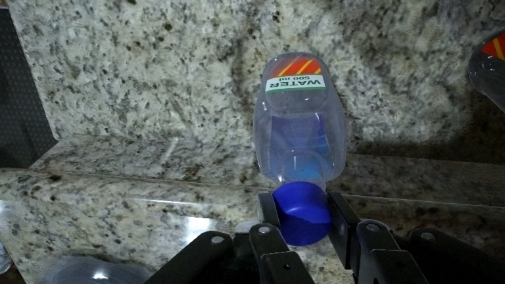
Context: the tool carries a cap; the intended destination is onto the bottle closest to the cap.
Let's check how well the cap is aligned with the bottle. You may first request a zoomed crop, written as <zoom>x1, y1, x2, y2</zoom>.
<zoom>230, 130, 350, 250</zoom>
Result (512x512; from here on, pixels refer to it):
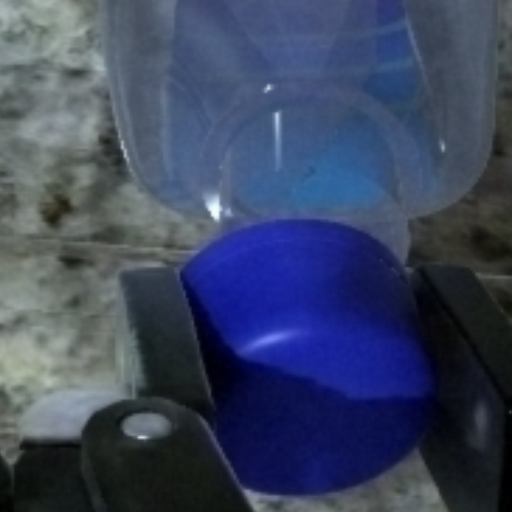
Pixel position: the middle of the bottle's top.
(313, 242)
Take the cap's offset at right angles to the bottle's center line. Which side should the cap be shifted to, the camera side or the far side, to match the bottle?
The far side, 1.9 mm.
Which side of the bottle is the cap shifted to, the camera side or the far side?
The camera side, 1.9 mm.
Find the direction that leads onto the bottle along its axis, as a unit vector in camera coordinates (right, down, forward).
[0.10, -0.52, 0.85]
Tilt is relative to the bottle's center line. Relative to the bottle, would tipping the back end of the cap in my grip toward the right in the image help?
No
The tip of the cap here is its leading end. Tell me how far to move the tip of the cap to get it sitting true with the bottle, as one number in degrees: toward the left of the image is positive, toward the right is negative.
-6.9°
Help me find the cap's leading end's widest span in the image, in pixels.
249 px
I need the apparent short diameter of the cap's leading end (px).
176 px
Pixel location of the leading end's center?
(286, 309)
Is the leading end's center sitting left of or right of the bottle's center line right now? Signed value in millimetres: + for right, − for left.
-3.8
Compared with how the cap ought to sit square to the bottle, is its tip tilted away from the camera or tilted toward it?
Toward it
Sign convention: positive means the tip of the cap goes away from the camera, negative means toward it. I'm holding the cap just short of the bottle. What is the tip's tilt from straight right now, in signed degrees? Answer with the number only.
-3.3
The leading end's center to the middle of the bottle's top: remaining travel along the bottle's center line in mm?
15.2 mm
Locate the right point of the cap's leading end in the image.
(411, 295)
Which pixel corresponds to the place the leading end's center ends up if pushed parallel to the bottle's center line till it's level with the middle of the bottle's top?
(284, 232)
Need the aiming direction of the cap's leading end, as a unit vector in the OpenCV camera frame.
[-0.03, -0.56, 0.83]
